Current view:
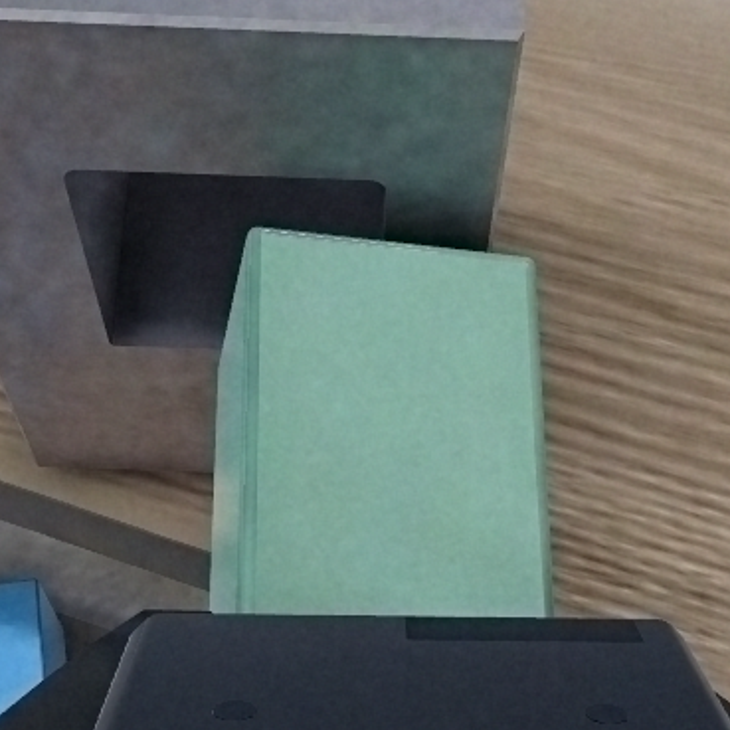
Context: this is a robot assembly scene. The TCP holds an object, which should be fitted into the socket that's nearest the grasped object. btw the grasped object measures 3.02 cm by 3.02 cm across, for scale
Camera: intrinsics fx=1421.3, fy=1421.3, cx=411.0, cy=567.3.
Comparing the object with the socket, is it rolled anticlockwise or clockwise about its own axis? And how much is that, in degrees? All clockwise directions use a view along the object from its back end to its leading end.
Clockwise, 11 degrees

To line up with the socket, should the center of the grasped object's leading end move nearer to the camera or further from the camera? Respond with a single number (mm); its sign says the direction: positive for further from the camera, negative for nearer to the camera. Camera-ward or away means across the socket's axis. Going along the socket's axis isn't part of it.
-0.1

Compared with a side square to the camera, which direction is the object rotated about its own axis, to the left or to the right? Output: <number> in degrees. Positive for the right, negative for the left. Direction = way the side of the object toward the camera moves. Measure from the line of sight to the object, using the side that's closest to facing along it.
12

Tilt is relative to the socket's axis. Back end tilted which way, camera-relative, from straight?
Away from the camera.

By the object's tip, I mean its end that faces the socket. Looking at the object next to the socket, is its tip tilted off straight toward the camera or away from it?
Its tip is tilted off toward the camera.

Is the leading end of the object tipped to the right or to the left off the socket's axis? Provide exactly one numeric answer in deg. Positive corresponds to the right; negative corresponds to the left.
-2

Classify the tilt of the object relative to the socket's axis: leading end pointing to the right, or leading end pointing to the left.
Left

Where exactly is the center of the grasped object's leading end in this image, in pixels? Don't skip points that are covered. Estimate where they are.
(367, 311)

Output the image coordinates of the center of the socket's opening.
(235, 270)

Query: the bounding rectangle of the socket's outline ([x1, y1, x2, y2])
[59, 168, 386, 354]

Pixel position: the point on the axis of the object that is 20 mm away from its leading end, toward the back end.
(369, 476)

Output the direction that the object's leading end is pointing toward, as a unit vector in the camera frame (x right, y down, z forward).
[-0.02, -0.94, 0.35]

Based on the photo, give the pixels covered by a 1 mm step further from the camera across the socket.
5.3

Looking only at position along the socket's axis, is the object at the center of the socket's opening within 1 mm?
No

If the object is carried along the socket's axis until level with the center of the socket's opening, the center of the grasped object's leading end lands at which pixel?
(368, 281)
